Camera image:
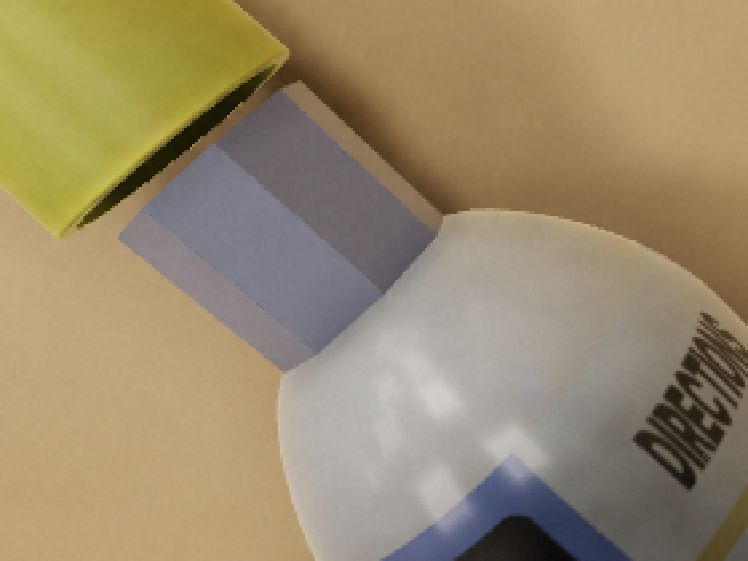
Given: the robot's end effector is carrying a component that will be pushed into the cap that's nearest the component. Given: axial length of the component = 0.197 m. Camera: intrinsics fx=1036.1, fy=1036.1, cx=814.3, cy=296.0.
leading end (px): (211, 155)
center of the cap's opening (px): (181, 144)
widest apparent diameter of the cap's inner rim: 259 px
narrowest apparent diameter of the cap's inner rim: 18 px
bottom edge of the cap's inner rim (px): (76, 229)
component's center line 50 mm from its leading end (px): (509, 416)
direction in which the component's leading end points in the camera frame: [-0.62, -0.69, -0.38]
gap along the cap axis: 3.1 mm
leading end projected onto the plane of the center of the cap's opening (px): (190, 137)
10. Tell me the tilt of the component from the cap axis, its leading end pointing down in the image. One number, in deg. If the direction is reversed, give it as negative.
1
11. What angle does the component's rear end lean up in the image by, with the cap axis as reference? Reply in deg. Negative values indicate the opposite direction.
1
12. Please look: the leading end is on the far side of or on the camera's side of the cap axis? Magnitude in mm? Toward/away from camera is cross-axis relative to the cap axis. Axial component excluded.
Can't tell exactly from this view: somewhere between 8.0 mm to the camera's side and 10.0 mm to the far side. A closer look or another angle would help.
